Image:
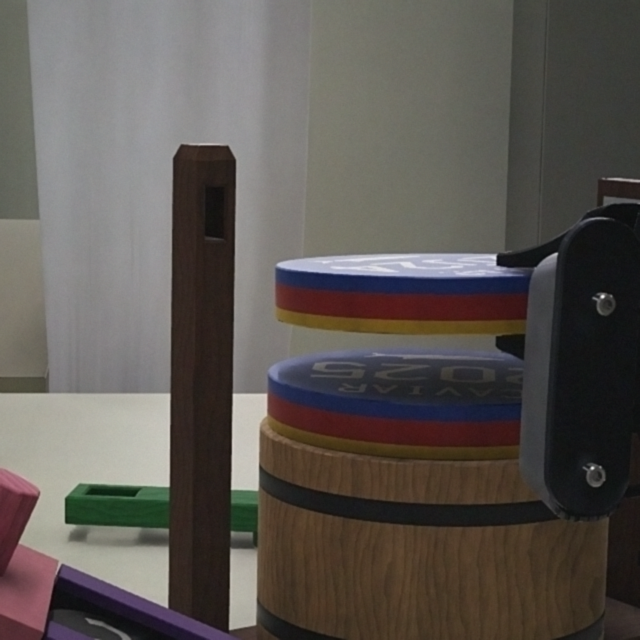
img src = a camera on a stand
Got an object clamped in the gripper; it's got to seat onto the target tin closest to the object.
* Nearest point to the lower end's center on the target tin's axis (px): (437, 313)
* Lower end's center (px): (445, 317)
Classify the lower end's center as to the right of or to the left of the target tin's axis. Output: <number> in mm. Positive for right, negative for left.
+3
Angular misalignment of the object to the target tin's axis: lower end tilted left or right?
Right
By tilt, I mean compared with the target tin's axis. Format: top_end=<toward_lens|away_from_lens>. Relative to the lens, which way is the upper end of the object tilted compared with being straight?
top_end=away_from_lens
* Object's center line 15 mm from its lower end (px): (446, 277)
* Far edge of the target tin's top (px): (436, 348)
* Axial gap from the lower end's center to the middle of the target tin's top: 23 mm
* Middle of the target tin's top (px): (435, 373)
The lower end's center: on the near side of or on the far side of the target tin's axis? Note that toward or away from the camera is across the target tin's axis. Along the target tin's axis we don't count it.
Near side
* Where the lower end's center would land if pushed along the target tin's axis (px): (444, 378)
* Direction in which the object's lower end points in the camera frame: [0.00, 1.00, 0.10]
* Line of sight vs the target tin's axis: 81 deg
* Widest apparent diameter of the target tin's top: 334 px
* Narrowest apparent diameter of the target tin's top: 56 px
